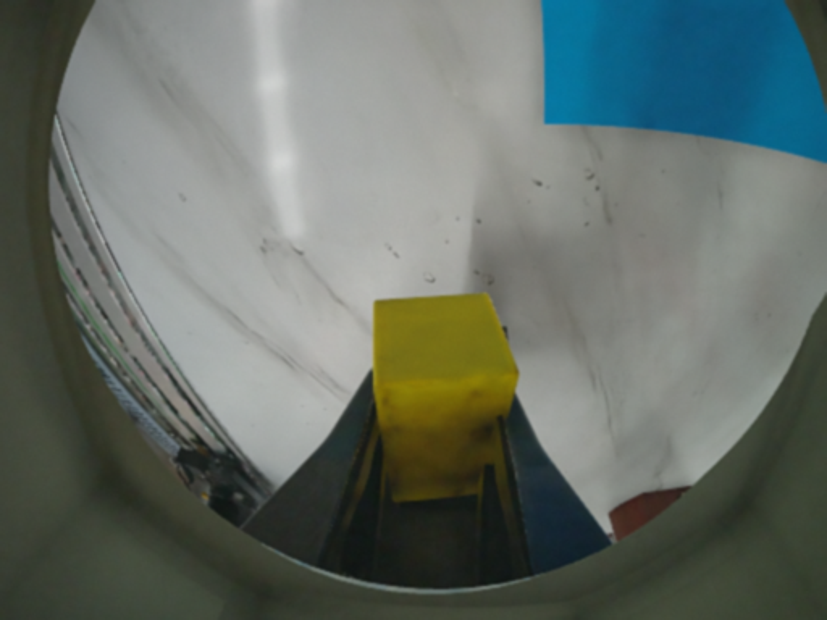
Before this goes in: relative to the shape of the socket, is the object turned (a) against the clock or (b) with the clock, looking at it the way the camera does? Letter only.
a
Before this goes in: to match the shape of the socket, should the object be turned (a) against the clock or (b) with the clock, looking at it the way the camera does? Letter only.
b
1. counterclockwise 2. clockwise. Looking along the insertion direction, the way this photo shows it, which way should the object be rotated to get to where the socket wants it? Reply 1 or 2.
2
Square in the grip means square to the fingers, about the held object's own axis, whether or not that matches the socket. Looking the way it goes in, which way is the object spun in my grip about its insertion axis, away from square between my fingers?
Counterclockwise
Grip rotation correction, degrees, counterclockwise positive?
-9°
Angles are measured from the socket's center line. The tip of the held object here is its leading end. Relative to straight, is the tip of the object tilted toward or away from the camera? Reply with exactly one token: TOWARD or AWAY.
TOWARD
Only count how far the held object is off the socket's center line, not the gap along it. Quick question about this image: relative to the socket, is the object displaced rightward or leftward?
It's displaced leftward.
